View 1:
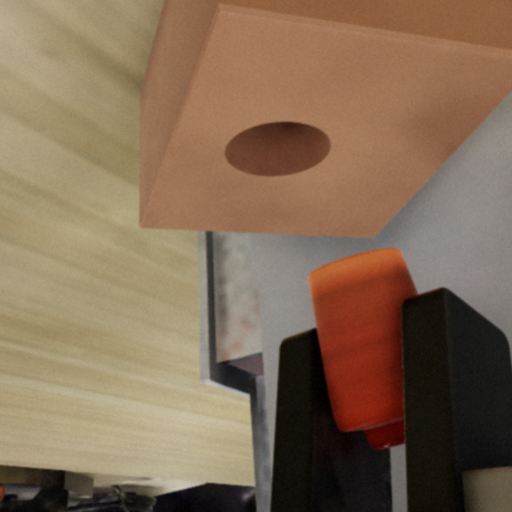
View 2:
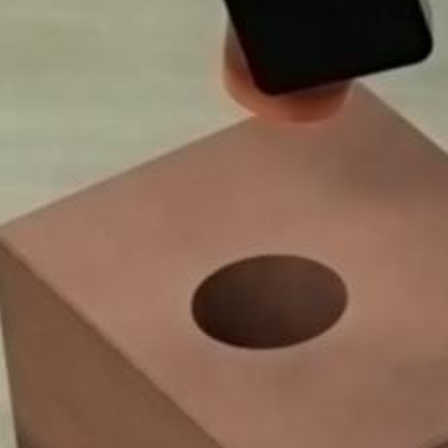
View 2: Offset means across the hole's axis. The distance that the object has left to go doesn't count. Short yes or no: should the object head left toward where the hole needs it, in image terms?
Yes
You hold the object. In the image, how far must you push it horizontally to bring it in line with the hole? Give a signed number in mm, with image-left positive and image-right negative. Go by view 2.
+4.3 mm
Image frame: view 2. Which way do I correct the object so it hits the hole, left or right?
left
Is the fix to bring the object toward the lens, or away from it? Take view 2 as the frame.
Toward the lens, 10.0 mm.
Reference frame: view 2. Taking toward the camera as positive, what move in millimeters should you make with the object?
10.0 mm
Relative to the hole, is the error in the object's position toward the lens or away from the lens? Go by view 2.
Away from the lens
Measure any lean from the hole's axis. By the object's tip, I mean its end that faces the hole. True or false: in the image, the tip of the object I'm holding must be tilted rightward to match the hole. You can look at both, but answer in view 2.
True
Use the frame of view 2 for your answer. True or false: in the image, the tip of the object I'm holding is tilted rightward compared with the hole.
False
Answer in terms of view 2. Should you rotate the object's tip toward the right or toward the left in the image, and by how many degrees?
Toward the right, 15°
